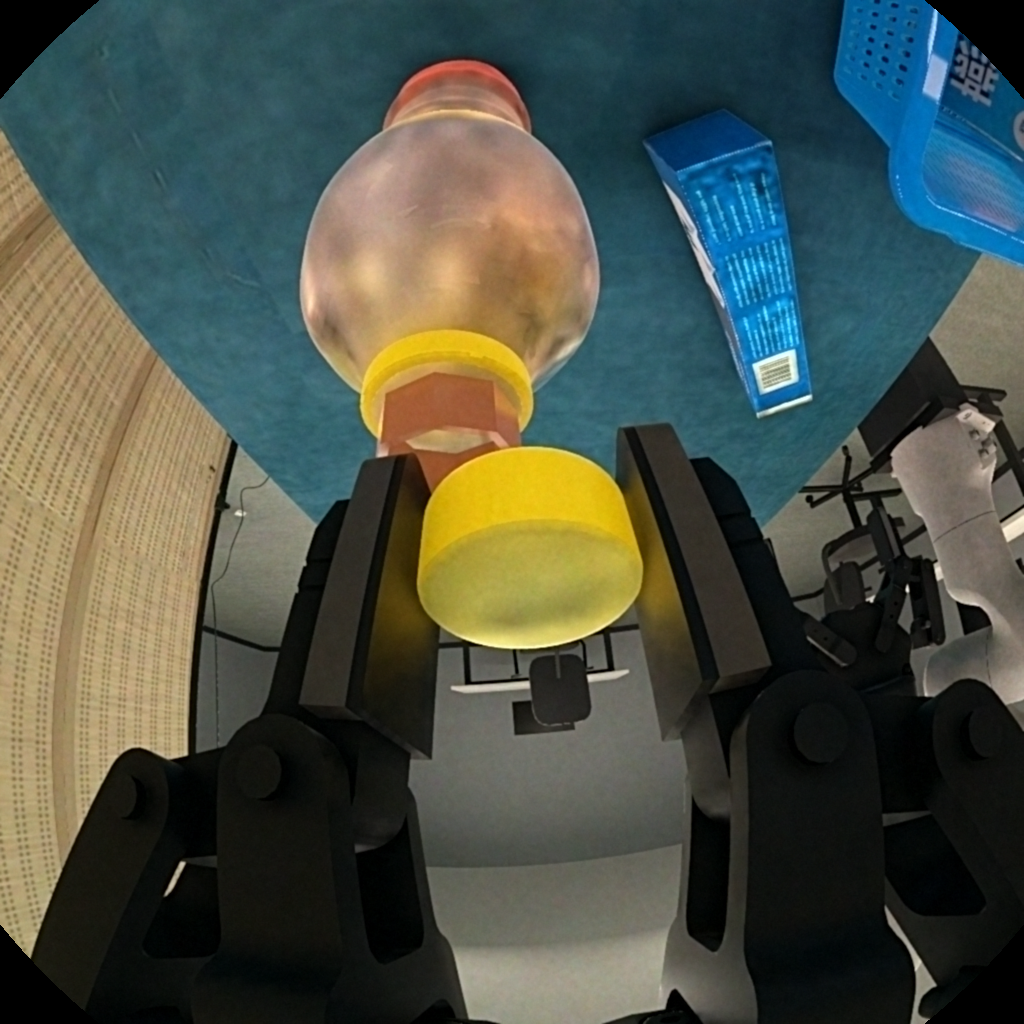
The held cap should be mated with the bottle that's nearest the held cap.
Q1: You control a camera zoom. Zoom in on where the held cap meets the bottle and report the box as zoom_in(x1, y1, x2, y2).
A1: zoom_in(280, 190, 720, 630)
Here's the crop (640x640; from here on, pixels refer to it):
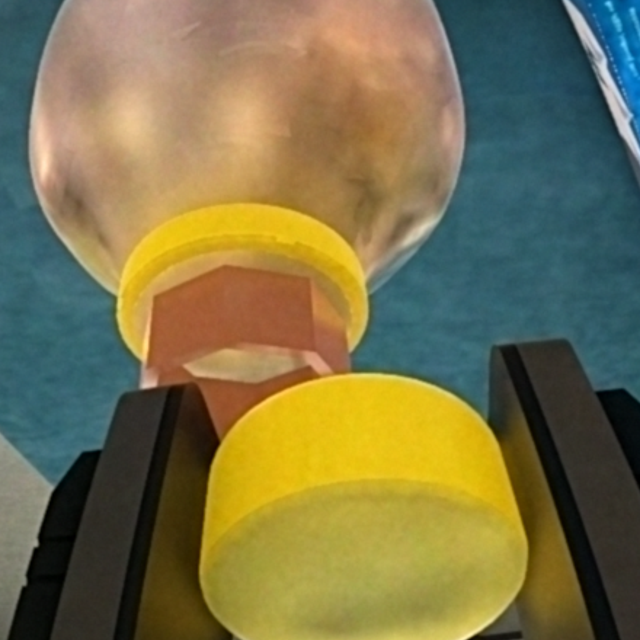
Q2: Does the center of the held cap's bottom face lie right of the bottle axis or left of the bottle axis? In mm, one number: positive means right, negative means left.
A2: 11.5
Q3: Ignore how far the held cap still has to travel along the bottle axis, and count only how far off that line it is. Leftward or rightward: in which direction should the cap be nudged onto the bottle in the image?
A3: Leftward
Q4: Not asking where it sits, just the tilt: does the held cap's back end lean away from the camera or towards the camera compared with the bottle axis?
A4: Towards
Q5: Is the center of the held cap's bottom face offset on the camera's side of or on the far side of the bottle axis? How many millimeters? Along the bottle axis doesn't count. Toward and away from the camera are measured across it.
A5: 1.3 mm to the camera's side
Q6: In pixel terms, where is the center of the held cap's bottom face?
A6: (356, 482)
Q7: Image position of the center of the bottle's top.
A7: (242, 405)
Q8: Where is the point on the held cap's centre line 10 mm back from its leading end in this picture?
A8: (364, 563)
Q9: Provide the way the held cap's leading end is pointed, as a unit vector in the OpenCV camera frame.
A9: [-0.05, -0.72, 0.69]
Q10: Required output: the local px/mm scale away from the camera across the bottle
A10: 4.8
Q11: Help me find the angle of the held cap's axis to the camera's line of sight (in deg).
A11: 48
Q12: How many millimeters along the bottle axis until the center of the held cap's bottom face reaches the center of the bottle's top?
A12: 10.6 mm
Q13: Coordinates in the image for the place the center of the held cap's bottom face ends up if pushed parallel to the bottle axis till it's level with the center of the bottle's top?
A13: (347, 393)
